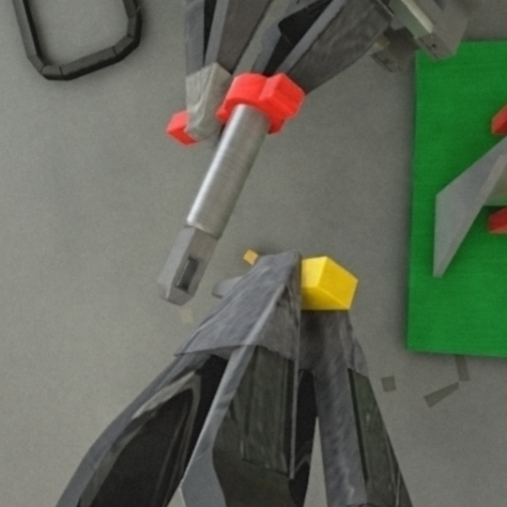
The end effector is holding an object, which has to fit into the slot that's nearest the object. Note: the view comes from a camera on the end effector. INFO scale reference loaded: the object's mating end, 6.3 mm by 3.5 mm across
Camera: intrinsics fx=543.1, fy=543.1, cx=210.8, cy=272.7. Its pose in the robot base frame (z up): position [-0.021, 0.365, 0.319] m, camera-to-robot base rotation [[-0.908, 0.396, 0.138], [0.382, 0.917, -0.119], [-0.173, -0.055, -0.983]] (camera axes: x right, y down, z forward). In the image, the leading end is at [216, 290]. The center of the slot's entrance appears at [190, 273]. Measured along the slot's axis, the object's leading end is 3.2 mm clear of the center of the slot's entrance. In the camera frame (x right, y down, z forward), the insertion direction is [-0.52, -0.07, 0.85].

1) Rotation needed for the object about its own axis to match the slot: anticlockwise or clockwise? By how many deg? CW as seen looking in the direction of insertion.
Anticlockwise, 2 degrees
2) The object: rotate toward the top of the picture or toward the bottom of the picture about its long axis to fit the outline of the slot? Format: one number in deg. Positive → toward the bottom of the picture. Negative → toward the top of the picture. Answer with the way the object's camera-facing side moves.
2
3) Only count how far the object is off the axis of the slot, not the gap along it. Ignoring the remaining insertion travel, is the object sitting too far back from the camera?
Yes.
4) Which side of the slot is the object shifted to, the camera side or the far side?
The far side, 8.0 mm.
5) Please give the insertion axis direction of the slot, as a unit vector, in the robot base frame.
[0.56, -0.36, -0.74]
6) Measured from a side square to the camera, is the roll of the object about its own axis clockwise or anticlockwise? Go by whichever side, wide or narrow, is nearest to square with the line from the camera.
Clockwise
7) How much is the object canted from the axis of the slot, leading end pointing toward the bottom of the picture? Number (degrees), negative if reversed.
8
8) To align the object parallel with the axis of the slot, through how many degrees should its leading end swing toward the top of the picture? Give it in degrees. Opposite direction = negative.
8
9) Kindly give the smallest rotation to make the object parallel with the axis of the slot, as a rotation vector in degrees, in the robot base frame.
[-4, 5, -5]
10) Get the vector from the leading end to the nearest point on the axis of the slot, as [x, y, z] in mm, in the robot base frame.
[3.0, -6.4, 5.4]
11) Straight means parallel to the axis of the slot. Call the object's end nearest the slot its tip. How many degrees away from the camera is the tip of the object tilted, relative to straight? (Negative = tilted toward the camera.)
-3°
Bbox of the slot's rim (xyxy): [177, 254, 202, 292]
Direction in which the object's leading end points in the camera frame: [-0.57, 0.06, 0.82]
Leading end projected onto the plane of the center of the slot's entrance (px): [210, 289]
